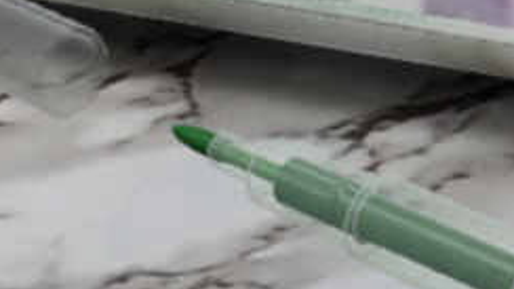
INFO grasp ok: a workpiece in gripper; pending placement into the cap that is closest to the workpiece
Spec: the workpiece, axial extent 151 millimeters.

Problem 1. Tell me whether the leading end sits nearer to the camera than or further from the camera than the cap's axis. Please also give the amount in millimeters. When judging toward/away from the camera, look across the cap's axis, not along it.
0.2 mm nearer

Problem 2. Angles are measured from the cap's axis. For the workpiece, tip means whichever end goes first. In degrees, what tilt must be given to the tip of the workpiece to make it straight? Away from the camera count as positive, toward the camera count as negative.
+8.2°

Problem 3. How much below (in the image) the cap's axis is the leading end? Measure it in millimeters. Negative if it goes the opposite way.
+0.5

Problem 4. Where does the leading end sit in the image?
[171, 127]

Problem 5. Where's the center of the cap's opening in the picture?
[71, 73]

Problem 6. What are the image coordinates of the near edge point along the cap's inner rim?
[47, 61]

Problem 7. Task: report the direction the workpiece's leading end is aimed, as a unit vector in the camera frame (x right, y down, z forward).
[-0.76, -0.33, 0.56]

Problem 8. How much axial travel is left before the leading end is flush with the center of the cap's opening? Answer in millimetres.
16.7 mm

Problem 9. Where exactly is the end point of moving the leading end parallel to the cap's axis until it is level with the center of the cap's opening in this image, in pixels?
[68, 76]
